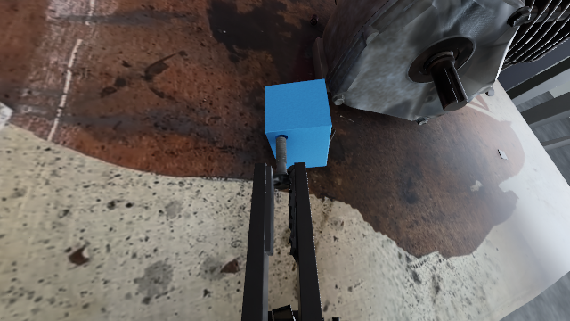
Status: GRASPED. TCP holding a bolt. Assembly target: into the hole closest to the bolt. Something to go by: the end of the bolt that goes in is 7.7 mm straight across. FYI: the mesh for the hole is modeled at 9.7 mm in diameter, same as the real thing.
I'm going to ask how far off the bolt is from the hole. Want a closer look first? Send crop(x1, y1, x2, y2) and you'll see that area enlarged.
crop(220, 100, 320, 200)
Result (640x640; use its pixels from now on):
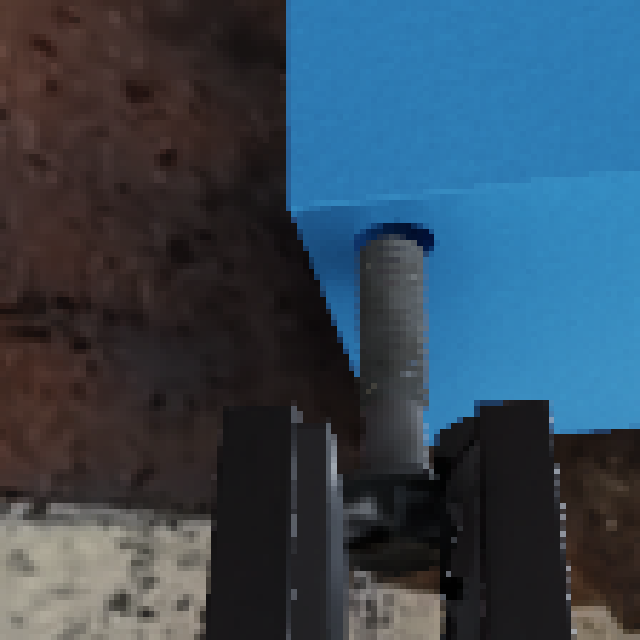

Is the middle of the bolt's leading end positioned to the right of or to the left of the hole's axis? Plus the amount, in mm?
Left, 0.5 mm

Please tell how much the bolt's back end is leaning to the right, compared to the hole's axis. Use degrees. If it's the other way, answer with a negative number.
-1

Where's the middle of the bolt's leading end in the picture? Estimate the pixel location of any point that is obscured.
(390, 256)

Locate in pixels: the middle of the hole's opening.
(394, 243)

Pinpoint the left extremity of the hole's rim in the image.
(352, 245)

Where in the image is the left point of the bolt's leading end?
(357, 256)

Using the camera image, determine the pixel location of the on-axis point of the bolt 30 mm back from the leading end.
(394, 494)

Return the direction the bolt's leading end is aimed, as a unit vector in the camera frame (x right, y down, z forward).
[-0.02, -0.88, 0.47]

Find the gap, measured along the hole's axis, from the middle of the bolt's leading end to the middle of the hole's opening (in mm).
1.8 mm

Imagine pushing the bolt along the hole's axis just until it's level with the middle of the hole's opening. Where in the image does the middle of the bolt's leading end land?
(390, 242)

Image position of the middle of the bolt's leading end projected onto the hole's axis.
(395, 257)
